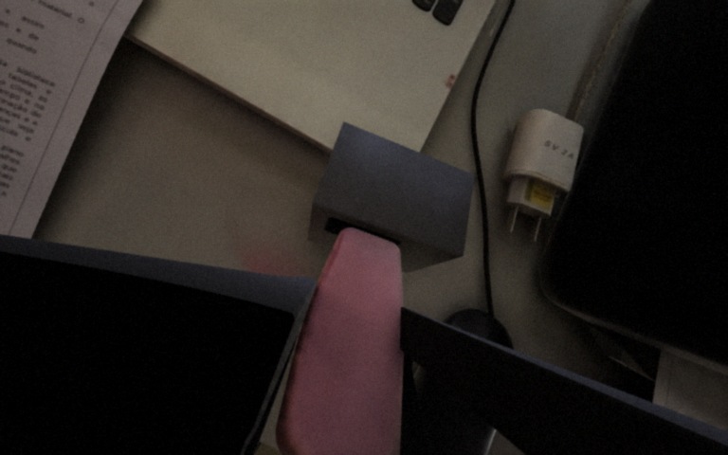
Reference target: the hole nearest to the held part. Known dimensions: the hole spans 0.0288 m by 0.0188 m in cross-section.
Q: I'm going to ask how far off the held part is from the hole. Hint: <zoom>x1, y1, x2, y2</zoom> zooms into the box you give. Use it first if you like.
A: <zoom>220, 55, 620, 455</zoom>
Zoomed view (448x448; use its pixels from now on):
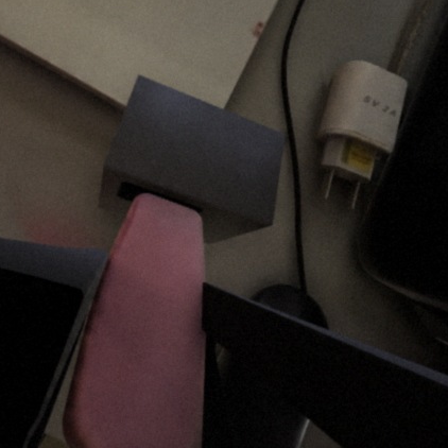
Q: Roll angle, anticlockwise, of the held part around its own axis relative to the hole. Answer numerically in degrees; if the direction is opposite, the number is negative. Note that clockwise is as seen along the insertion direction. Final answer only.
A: -1
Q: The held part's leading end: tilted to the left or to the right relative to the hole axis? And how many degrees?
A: 4° left
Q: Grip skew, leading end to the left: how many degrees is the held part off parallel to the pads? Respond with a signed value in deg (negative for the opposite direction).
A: 0
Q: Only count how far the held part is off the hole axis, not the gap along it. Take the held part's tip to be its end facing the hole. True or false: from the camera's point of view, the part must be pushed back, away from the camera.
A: True
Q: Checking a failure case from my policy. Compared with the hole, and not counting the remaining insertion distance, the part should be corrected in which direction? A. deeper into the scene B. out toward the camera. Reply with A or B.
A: A
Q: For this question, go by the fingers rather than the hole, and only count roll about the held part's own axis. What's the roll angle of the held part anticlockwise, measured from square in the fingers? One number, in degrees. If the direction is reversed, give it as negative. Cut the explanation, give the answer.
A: -1
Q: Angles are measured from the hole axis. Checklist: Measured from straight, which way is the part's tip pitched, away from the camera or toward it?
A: The tip is pitched 25° away from the camera.
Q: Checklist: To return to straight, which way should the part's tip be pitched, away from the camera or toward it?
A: The tip should be pitched 25° toward the camera.
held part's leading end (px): [162, 213]
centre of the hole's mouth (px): [158, 202]
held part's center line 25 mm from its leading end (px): [151, 283]
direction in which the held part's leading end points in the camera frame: [0.13, -0.69, 0.71]
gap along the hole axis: 4.8 mm
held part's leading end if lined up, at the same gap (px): [154, 215]
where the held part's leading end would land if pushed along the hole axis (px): [166, 200]
